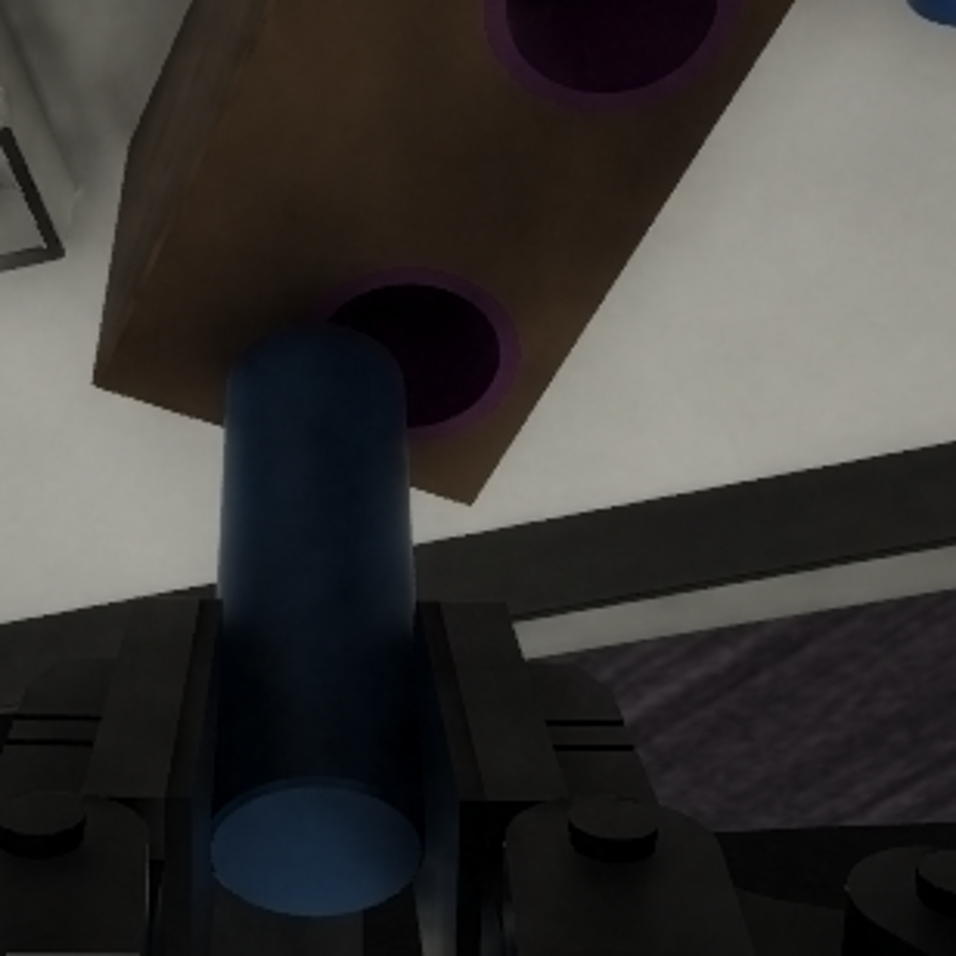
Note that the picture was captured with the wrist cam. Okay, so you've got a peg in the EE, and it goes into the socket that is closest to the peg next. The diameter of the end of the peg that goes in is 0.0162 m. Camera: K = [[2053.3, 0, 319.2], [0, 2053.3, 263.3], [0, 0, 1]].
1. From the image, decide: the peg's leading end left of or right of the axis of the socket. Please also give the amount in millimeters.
8.3 mm left
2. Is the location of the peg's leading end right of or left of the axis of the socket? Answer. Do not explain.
left
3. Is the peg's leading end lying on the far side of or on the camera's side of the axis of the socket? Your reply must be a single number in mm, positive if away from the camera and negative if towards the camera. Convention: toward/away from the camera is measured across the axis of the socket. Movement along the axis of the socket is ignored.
1.7
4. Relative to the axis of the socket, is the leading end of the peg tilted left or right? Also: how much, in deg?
1 deg left
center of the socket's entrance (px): [406, 357]
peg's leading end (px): [315, 387]
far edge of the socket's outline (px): [406, 428]
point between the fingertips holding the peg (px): [316, 755]
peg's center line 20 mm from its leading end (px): [316, 547]
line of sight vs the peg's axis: 41 deg
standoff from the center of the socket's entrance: 2.0 mm
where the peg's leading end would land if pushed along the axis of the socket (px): [315, 372]
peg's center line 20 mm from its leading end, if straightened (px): [312, 545]
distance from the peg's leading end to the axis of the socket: 8.4 mm
